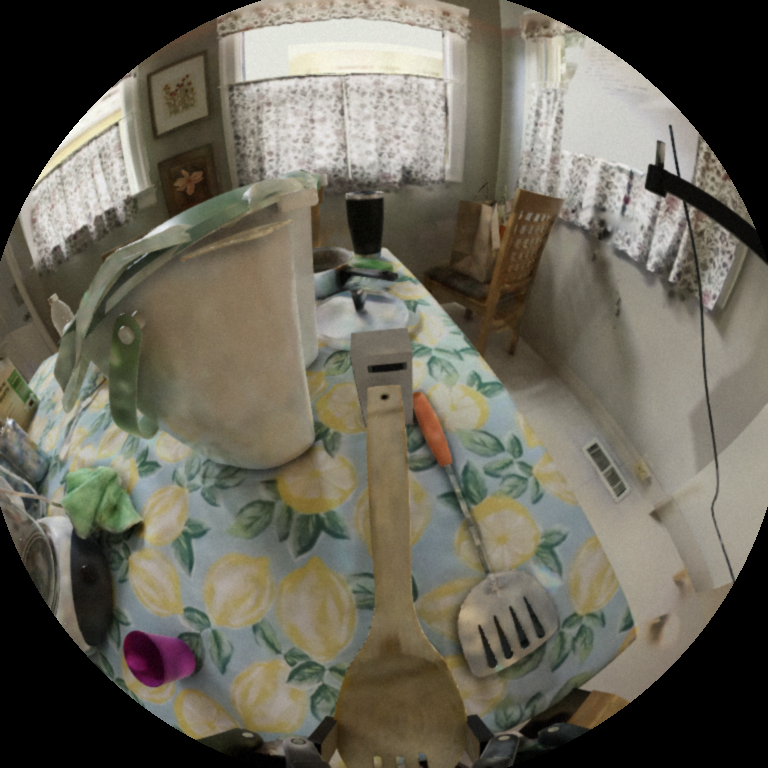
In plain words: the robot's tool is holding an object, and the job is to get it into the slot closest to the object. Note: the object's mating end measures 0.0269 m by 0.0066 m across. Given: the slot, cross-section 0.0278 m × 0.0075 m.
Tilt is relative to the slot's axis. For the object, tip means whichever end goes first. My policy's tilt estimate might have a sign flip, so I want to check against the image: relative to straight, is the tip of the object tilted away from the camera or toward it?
The tip is tilted away from the camera.
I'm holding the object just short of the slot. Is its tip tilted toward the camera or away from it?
Away from the camera.
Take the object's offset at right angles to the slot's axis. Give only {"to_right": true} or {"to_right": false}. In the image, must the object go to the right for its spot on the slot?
{"to_right": true}
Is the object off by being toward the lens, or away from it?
Away from the lens, 2.4 mm.
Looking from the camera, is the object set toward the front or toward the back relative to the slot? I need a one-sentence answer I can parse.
It is set toward the back.
